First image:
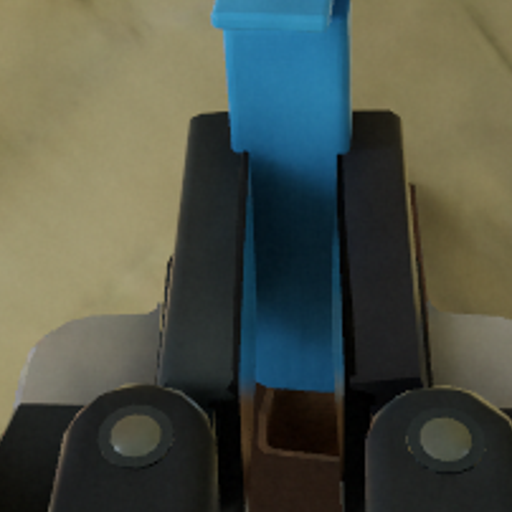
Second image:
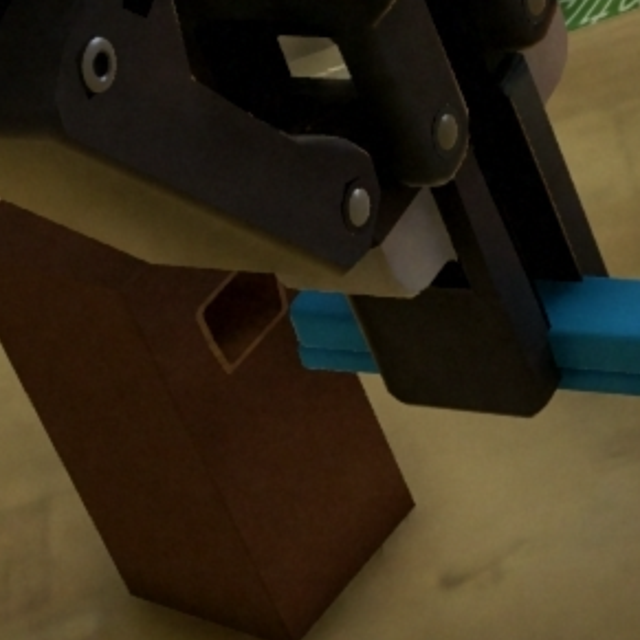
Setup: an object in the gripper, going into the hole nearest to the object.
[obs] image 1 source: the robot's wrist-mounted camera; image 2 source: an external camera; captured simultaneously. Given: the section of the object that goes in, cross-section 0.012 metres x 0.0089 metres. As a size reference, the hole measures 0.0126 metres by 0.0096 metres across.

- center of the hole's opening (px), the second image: [245, 307]
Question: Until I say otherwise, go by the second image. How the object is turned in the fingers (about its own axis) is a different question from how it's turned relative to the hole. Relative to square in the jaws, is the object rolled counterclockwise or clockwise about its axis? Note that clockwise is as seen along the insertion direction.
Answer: clockwise
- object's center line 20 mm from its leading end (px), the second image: [454, 324]
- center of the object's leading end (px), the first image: [303, 363]
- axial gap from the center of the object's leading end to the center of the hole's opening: 8 mm
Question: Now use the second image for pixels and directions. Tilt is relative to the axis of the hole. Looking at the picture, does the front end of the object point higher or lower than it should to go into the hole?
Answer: lower
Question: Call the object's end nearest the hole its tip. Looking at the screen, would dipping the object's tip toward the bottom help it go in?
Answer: No
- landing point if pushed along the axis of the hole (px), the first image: [293, 406]
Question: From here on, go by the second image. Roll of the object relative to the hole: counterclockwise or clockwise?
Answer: clockwise
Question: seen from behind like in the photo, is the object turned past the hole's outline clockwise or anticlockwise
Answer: clockwise
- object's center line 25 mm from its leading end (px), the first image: [297, 207]
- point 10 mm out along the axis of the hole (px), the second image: [305, 322]
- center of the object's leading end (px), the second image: [312, 313]
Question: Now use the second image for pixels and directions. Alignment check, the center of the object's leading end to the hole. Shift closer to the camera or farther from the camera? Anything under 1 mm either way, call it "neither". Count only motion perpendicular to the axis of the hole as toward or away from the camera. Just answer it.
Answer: closer
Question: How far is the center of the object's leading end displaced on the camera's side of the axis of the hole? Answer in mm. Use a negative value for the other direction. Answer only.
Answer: -3
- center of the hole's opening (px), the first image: [318, 420]
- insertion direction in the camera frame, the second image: [-0.70, -0.18, 0.69]
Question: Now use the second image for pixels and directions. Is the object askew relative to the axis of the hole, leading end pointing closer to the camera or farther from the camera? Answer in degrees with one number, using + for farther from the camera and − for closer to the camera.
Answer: -7
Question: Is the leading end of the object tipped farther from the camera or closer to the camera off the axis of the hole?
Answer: closer
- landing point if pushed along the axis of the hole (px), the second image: [264, 301]
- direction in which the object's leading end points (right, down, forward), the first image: [0.07, 0.81, 0.58]
